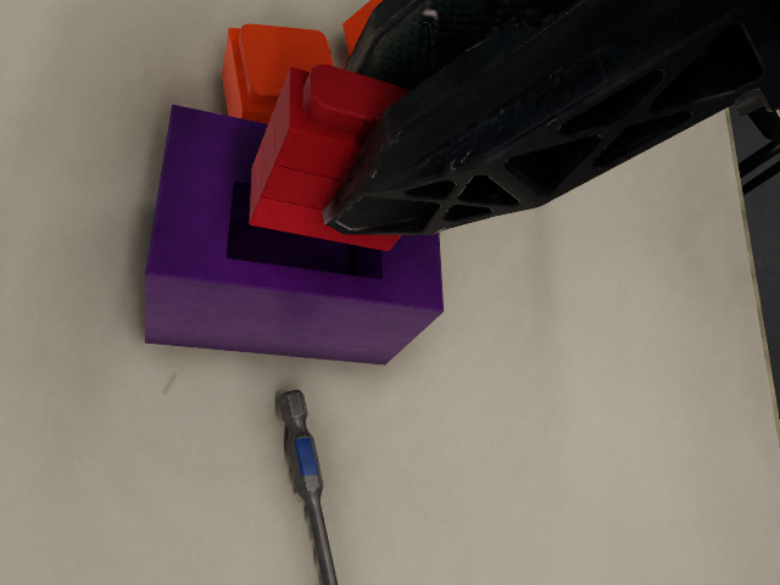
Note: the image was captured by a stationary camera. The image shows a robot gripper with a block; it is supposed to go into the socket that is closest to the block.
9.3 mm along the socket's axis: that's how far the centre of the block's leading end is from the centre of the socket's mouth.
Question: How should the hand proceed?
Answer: Tilt the block's rear end 3° to the left and 8° toward the viewer, pivoting on its lower end. Then push it straight in.
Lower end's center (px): (321, 210)
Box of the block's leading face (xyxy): [248, 166, 389, 252]
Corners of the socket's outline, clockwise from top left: (233, 181), (381, 206), (382, 279), (225, 258)
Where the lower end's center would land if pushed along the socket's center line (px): (311, 230)
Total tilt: 8°
